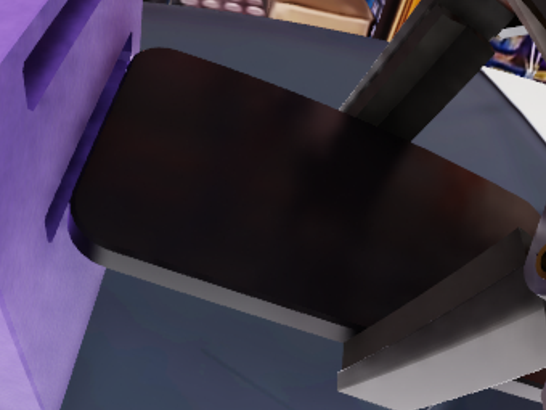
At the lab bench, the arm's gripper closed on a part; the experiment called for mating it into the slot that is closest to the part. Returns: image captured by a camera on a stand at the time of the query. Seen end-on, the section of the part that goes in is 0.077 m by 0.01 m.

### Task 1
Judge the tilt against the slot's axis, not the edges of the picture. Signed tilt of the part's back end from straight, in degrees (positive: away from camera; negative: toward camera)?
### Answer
+6.0°
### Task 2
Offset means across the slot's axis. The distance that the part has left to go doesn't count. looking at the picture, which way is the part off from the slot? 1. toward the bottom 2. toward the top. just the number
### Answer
1
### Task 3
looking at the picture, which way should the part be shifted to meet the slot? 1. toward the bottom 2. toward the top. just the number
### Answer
2
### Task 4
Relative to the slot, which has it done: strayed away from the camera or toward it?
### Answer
toward
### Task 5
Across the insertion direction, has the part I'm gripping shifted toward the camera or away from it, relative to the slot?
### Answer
It has shifted toward the camera.
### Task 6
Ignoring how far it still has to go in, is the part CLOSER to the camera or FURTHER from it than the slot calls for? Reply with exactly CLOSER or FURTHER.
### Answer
CLOSER
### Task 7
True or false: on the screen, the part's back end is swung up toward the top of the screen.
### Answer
False
